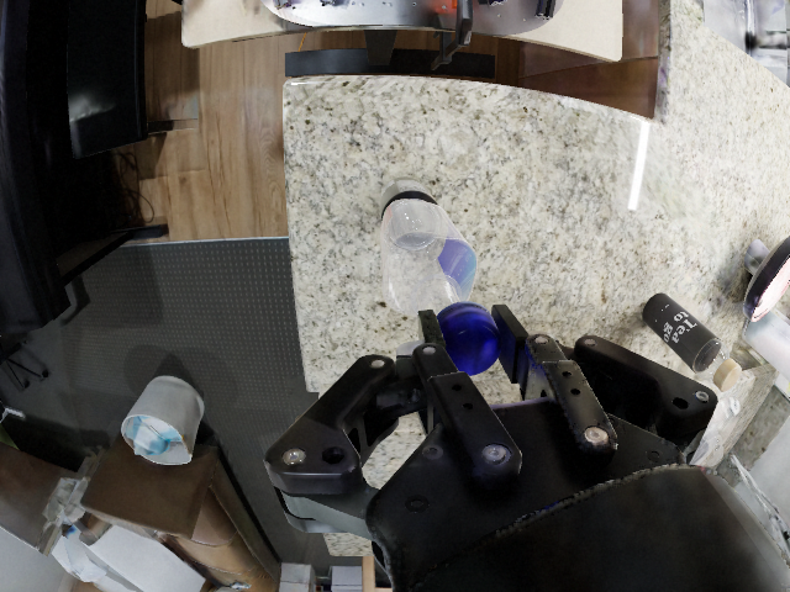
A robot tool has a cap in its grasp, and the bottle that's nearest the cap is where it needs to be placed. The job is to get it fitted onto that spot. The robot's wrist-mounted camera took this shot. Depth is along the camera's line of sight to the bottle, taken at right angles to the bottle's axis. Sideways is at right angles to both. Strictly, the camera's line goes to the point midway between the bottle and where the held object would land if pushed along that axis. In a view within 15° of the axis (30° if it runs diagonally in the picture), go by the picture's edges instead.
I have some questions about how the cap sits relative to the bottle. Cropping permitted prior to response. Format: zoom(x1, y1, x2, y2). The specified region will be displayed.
zoom(370, 210, 550, 390)
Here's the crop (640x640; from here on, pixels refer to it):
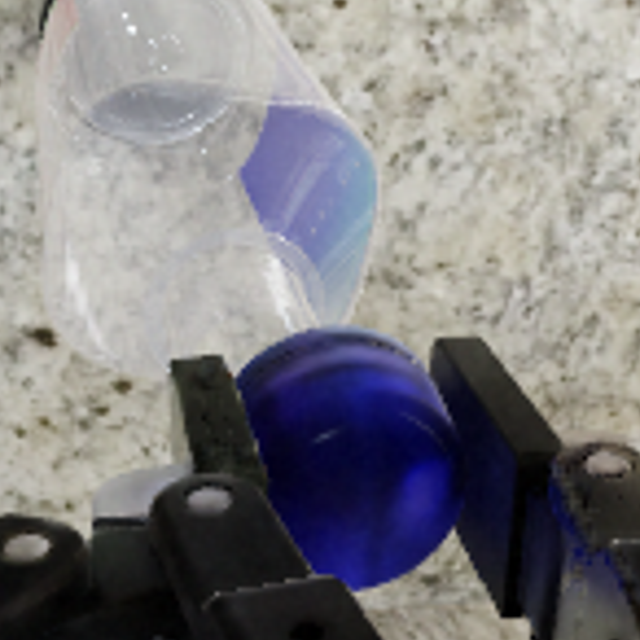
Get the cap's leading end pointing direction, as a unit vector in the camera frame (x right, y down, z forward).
[-0.05, -0.46, 0.89]
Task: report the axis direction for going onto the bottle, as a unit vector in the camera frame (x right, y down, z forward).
[-0.05, -0.46, 0.89]
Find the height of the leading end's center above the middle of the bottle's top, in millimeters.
36.0
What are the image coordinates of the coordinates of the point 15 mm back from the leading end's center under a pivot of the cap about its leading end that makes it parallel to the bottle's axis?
[352, 489]
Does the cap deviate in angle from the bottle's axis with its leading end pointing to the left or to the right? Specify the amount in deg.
0°
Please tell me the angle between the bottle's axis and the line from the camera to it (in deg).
32
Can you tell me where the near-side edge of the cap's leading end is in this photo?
[295, 331]
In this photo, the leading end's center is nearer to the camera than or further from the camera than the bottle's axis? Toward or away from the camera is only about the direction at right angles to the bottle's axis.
Nearer
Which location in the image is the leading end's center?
[327, 424]
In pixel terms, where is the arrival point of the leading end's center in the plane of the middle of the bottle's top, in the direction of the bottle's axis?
[278, 301]
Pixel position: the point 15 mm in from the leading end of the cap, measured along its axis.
[351, 488]
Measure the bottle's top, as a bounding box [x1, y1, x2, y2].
[176, 302, 330, 436]
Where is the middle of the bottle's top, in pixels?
[254, 371]
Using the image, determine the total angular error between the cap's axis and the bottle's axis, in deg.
1
